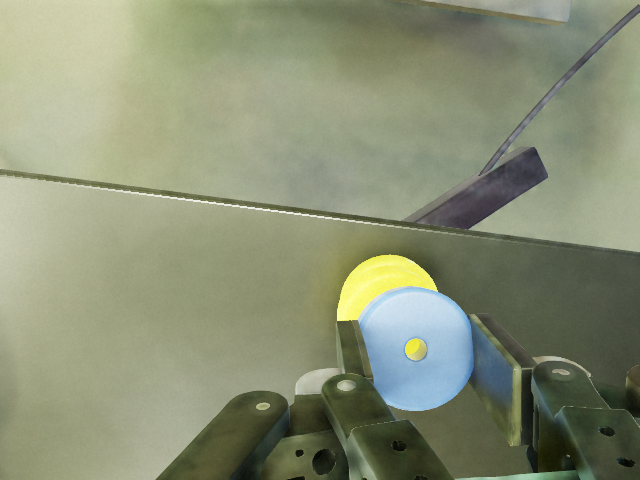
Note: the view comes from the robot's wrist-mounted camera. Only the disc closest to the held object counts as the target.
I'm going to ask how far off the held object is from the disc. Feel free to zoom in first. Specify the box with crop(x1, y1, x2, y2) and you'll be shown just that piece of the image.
crop(320, 240, 530, 450)
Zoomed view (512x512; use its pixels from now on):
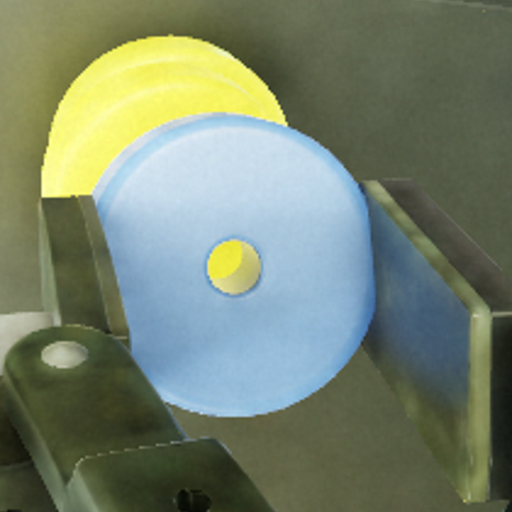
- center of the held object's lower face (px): [217, 253]
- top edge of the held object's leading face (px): [215, 111]
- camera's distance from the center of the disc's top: 19.4 cm
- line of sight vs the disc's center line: 25°
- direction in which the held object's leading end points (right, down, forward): [-0.04, 0.03, 1.00]
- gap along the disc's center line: 19.2 mm
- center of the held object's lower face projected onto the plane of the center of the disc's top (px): [179, 201]
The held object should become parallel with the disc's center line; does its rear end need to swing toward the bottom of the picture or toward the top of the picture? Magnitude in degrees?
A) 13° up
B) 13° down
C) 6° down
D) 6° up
B
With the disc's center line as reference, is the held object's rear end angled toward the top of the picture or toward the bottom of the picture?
up
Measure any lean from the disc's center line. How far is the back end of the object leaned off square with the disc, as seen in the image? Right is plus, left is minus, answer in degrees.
-5°
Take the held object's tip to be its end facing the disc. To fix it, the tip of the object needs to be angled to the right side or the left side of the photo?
It needs to be angled to the left side.
